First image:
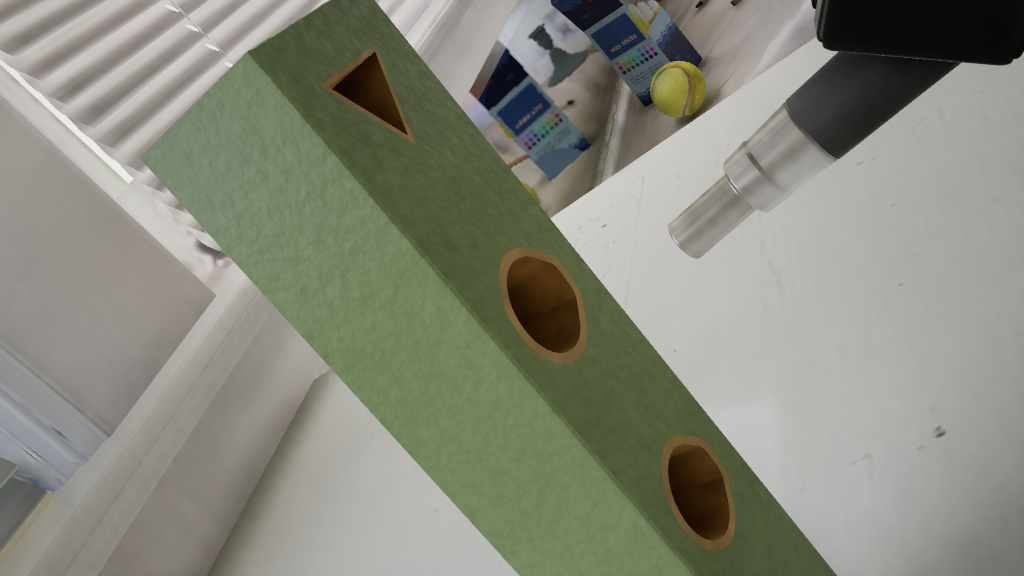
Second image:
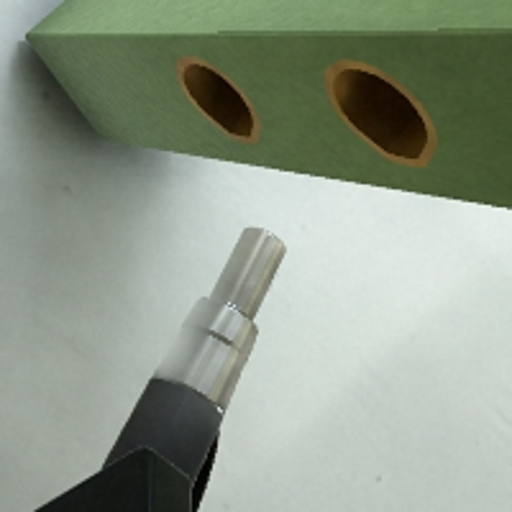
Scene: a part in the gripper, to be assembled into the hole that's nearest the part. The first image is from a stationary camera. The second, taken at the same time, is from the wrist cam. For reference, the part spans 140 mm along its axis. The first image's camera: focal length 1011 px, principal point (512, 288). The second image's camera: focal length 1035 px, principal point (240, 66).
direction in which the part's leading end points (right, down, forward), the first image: [-0.65, 0.61, 0.46]
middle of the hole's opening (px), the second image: (380, 115)
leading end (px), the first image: (682, 242)
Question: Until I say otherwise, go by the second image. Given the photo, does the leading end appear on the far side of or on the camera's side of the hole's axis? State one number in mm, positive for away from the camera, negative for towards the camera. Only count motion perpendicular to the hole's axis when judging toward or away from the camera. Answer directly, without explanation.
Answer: 2.1
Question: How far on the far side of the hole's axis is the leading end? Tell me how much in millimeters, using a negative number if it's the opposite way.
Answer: 2.1
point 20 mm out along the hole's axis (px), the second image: (289, 218)
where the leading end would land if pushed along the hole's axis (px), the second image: (372, 117)
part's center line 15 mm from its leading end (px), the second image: (213, 343)
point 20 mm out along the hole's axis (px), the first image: (652, 244)
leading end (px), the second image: (265, 238)
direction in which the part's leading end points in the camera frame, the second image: [0.43, -0.77, 0.48]
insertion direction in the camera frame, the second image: [0.64, -0.64, 0.44]
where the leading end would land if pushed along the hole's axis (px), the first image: (555, 310)
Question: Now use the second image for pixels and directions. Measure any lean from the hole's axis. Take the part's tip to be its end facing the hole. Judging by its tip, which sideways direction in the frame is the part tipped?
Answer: Left
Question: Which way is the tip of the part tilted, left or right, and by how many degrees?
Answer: Left, 14 degrees
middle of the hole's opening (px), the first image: (545, 302)
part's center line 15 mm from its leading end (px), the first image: (768, 168)
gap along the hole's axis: 23.5 mm
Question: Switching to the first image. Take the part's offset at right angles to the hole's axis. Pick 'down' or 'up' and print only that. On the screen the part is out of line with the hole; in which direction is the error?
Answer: down
